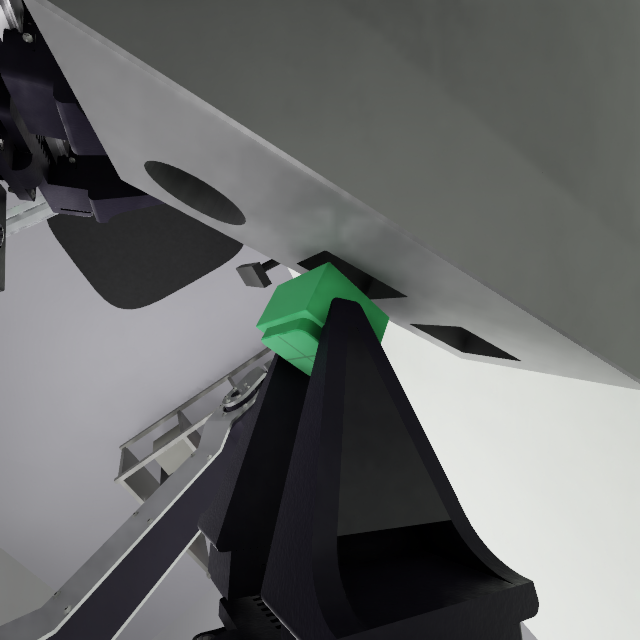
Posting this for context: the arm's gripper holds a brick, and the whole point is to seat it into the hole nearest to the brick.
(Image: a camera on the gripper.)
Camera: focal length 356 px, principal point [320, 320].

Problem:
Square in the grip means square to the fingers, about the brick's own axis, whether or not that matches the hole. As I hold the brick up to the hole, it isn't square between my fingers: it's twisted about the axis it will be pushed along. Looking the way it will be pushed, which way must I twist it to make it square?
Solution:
Counterclockwise

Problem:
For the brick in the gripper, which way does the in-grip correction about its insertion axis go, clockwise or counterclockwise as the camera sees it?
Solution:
counterclockwise

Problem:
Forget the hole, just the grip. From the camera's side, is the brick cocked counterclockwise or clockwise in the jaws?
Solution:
clockwise

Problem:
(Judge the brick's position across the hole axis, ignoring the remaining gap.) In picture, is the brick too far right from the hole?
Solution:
No

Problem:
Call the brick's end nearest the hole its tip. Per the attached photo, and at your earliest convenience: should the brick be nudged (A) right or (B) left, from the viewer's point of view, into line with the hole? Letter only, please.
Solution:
A

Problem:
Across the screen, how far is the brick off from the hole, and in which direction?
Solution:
2.3 mm to the left

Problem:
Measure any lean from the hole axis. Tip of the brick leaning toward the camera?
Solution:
No

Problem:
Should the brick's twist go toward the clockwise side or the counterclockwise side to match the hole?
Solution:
counterclockwise

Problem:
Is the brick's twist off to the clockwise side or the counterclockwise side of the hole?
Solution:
clockwise
